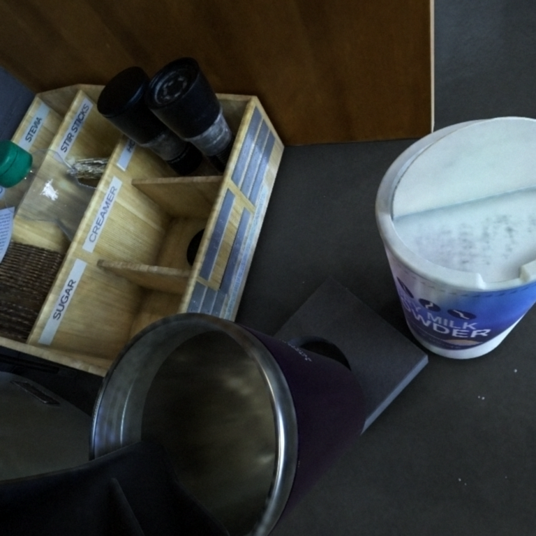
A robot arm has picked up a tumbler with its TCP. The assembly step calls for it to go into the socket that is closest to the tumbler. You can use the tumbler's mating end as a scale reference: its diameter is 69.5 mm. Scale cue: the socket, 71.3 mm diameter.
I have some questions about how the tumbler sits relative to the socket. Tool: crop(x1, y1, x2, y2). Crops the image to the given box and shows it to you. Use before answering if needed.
crop(30, 206, 360, 536)
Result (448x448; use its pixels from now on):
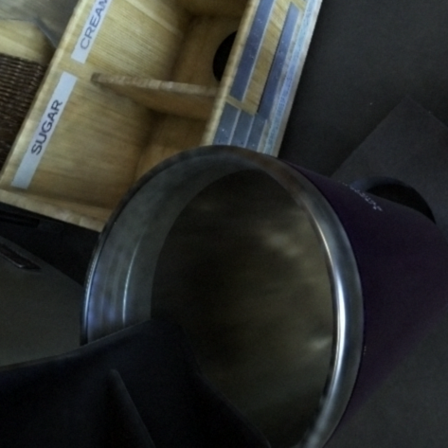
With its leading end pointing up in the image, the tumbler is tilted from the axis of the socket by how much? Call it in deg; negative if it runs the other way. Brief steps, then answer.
Leading end at [393, 269]
50 mm back along its center line: [357, 276]
If it were straight, that would be at [362, 264]
The difference has a component of 13.0 px down in the image
At about 2.39 px/mm, that's 13.0 / 2.39 = 5.4 mm
Its tail end leans asin(5.4 / 50) = 6° that way, so its leading end points up in the image
Answer: 6
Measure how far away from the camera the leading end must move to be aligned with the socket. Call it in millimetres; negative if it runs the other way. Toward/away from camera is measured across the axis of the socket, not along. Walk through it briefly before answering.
Leading end at [393, 269], socket at [376, 236]
Gap along the axis ≈ 15.7 mm
Pushed straight in, it lands at [400, 270]
Its miss has a component of 30.2 px closer to the camera
Scale that way ≈ 1.7 px/mm
Offset = 30.2 / 1.7 = 17.8 mm
Answer: 17.8
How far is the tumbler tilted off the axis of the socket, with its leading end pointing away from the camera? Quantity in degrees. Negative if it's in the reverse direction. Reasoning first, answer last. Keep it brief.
Leading end at [393, 269]
50 mm back along its center line: [357, 276]
If it were straight, that would be at [362, 264]
The difference has a component of 2.7 px farther from the camera
At about 2.15 px/mm, that's 2.7 / 2.15 = 1.3 mm
Its tail end leans asin(1.3 / 50) = 1° that way, so its leading end points closer to the camera
Answer: -1
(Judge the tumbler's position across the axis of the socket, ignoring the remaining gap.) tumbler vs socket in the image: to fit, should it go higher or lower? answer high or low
high
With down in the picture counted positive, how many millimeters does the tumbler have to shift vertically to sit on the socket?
-14.8 mm
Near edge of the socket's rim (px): [437, 251]
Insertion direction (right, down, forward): [0.40, 0.37, 0.84]
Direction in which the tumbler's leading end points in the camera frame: [0.44, 0.27, 0.85]
